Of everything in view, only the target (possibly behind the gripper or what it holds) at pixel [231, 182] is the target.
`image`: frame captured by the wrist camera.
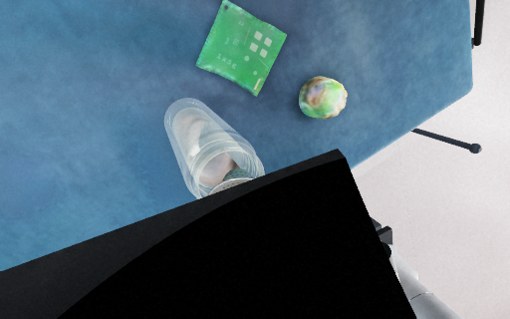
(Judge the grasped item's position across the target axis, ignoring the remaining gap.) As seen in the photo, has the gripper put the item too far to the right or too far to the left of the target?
It has put it too far to the right.

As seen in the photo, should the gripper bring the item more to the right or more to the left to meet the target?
It should bring it more to the left.

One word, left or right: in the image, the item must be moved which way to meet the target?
left

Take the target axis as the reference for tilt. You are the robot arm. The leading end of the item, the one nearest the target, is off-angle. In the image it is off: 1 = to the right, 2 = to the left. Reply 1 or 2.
1

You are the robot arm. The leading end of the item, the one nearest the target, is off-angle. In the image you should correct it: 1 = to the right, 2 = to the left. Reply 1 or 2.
2

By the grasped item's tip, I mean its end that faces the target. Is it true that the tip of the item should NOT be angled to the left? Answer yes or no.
no

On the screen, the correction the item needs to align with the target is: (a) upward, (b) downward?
(b) downward

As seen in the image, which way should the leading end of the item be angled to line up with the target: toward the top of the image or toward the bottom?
bottom

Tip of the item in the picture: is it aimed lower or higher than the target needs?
higher

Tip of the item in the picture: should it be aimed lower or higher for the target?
lower
